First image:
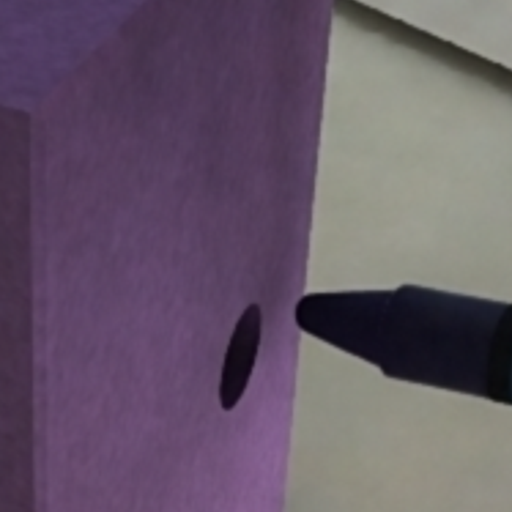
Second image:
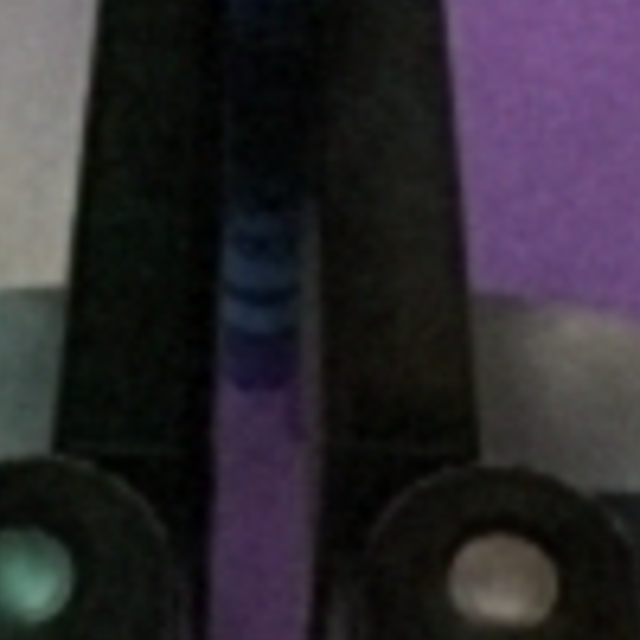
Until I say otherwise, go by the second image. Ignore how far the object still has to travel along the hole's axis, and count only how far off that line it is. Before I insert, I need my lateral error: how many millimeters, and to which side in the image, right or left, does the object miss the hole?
6 mm, left
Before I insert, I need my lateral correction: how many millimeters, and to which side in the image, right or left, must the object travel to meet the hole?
6 mm, right
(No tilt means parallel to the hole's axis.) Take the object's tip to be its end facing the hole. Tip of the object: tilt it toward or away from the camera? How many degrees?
Toward, 9.8°
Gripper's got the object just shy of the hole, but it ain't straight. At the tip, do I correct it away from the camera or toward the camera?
Toward
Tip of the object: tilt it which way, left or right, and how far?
3.7° to the right
